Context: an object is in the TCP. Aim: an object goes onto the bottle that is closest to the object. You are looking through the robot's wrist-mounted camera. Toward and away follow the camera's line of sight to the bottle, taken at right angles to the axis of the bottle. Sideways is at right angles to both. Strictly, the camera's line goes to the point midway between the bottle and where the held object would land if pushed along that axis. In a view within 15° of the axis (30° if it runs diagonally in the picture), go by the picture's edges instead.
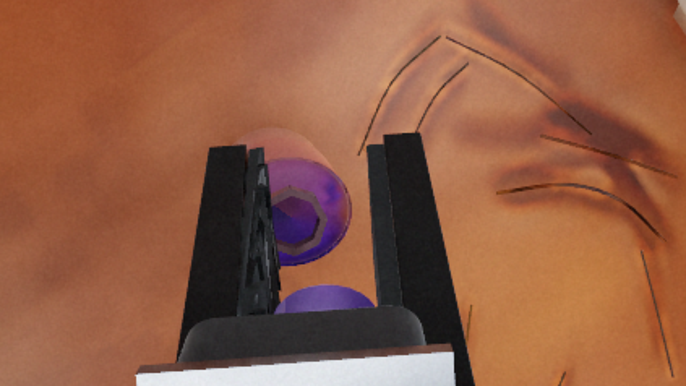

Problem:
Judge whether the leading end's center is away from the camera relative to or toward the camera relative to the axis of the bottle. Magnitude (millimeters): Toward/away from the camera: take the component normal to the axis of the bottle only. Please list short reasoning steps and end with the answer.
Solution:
Leading end at [325, 317], bottle at [293, 222]
Gap along the axis ≈ 35.9 mm
Pushed straight on, it lands at [304, 261]
Its miss has a component of 39.6 px away from the camera
Scale that way ≈ 4.89 px/mm
Offset = 39.6 / 4.89 = 8.1 mm
Answer: Away, 8.1 mm
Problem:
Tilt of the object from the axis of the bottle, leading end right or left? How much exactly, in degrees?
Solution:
Right, 13 degrees
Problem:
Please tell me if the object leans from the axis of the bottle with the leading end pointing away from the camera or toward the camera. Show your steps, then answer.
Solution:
Leading end at [325, 317]
10 mm back along its center line: [327, 360]
If it were straight, that would be at [333, 337]
The difference has a component of 21.5 px away from the camera
At about 5.91 px/mm, that's 21.5 / 5.91 = 3.6 mm
Its back end leans asin(3.6 / 10) = 21° that way, so its leading end points toward the camera
Answer: Toward
